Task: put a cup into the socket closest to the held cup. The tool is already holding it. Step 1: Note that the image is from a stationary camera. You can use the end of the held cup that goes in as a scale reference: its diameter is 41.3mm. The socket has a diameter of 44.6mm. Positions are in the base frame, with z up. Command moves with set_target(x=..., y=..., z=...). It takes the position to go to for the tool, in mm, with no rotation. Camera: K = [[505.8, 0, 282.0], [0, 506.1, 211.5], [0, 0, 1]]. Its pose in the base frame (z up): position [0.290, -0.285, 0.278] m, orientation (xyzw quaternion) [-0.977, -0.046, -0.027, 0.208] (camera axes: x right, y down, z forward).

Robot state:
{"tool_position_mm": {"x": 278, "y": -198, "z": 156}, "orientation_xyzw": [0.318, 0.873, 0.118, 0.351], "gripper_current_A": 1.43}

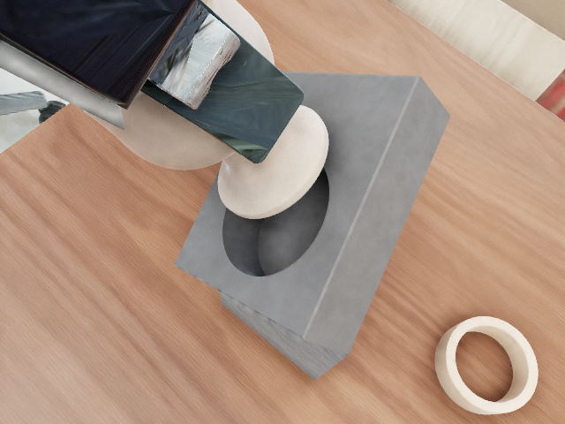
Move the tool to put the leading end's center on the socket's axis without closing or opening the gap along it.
set_target(x=275, y=-211, z=153)
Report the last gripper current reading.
1.43 A
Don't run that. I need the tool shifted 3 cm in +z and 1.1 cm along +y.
set_target(x=278, y=-187, z=186)
